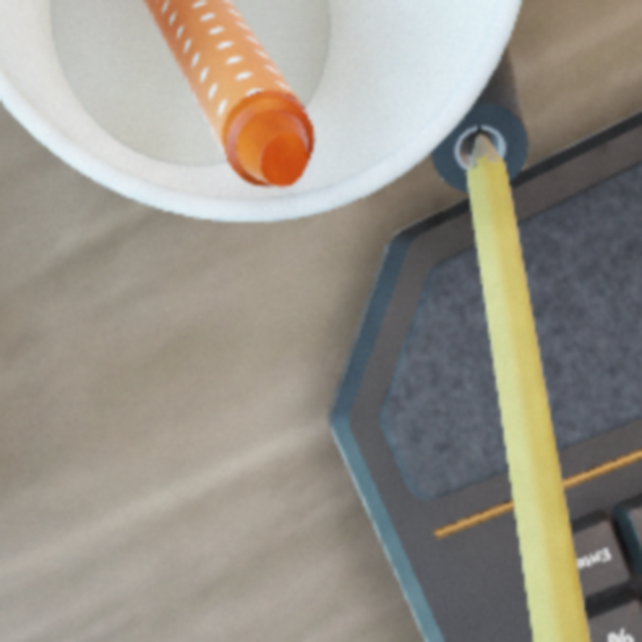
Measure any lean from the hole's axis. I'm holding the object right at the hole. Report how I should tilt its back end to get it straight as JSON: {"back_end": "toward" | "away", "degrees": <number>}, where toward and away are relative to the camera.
{"back_end": "toward", "degrees": 3}

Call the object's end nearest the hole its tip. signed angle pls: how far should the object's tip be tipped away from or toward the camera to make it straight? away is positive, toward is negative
+3°

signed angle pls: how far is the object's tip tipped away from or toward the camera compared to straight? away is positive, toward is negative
-3°

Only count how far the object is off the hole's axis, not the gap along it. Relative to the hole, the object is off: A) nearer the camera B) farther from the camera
A
